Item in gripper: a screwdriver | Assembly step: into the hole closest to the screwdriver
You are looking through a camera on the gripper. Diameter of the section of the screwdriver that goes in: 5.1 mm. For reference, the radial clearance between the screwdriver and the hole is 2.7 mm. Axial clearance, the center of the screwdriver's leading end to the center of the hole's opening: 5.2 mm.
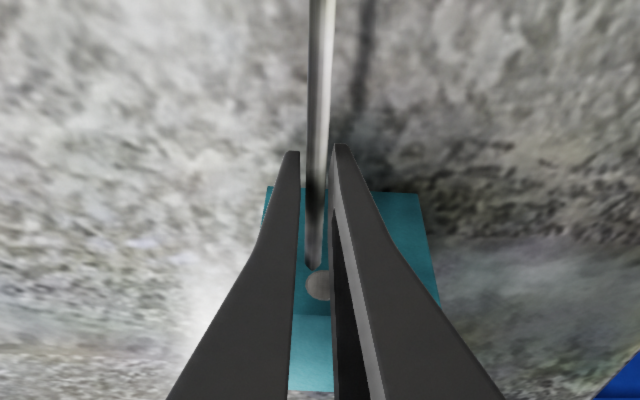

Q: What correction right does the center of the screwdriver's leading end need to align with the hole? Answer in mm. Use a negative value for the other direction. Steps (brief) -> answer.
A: Leading end at (312, 270), hole at (324, 284)
Gap along the axis ≈ 5.2 mm
Pushed straight in, it lands at (311, 280)
Its miss has a component of 12.8 px left
Scale that way ≈ 3.15 px/mm
Offset = 12.8 / 3.15 = 4.1 mm
So: 4.1

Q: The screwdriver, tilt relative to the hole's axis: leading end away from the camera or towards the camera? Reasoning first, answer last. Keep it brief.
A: If it were straight, the screwdriver would be seen about 40° from end-on
It's seen about 32° from end-on
Its back end leans 40 - 32 = 8° towards the camera, so its leading end points away from the camera
So: Away

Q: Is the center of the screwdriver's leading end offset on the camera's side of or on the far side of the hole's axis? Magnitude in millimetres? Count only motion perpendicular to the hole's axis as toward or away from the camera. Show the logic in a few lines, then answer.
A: Leading end at (312, 270), hole at (324, 284)
Gap along the axis ≈ 5.2 mm
Pushed straight in, it lands at (311, 280)
Its miss has a component of 3.5 px away from the camera
Scale that way ≈ 2.52 px/mm
Offset = 3.5 / 2.52 = 1.4 mm
So: Far side, 1.4 mm

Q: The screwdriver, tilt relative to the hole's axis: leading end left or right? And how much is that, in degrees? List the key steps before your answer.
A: Leading end at (312, 270)
50 mm back along its center line: (316, 151)
If it were straight, that would be at (319, 134)
The difference has a component of 1.5 px left
At about 4.29 px/mm, that's 1.5 / 4.29 = 0.3 mm
Its back end leans asin(0.3 / 50) = 0° that way
So: 0°

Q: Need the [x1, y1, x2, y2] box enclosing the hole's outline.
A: [307, 271, 340, 298]

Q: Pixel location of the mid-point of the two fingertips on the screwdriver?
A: (314, 160)

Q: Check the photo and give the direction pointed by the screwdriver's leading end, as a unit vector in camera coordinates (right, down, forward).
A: [-0.03, 0.66, 0.75]
